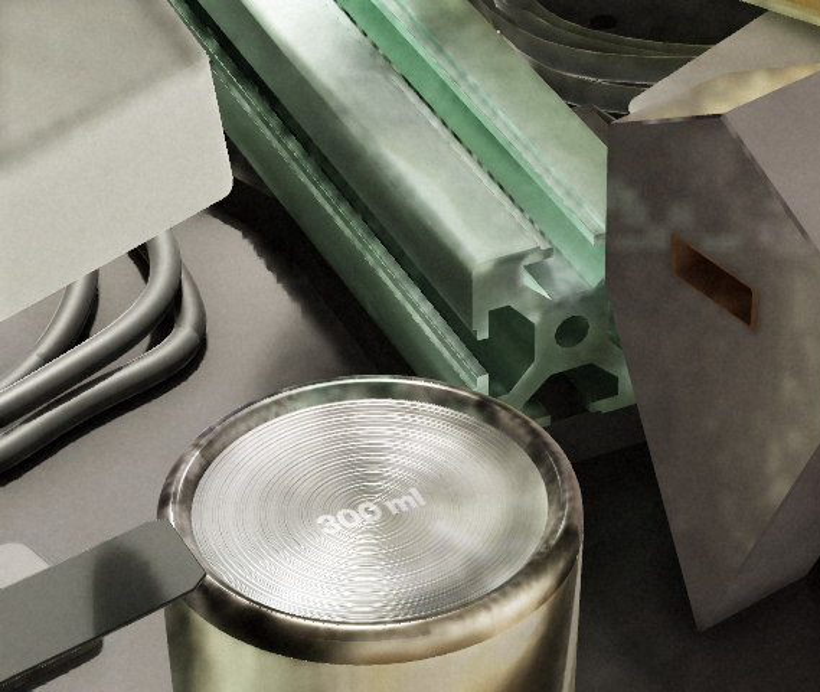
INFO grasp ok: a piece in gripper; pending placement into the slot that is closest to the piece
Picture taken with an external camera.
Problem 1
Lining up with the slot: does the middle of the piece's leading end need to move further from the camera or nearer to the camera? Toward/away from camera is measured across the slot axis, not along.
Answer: further

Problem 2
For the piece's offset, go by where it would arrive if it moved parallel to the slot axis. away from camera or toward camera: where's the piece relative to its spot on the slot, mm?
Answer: toward camera, 5 mm

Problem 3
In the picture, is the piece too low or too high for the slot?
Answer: It's too low in the picture.

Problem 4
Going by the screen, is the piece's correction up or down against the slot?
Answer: The correction is up on the screen.

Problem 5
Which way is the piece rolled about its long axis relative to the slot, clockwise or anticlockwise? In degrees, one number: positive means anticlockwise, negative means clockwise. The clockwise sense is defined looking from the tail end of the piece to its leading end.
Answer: -23

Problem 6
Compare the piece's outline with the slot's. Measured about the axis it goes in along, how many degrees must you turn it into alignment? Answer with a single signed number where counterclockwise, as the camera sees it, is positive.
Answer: +23 degrees

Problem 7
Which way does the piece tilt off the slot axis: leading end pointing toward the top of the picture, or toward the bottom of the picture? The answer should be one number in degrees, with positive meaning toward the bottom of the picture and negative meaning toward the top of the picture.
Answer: -1
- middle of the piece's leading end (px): [187, 547]
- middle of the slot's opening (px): [713, 281]
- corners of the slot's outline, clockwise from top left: [676, 237], [752, 289], [750, 326], [674, 273]
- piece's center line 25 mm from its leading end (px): [34, 624]
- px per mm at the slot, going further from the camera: 3.5
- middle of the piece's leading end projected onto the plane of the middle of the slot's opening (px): [733, 286]
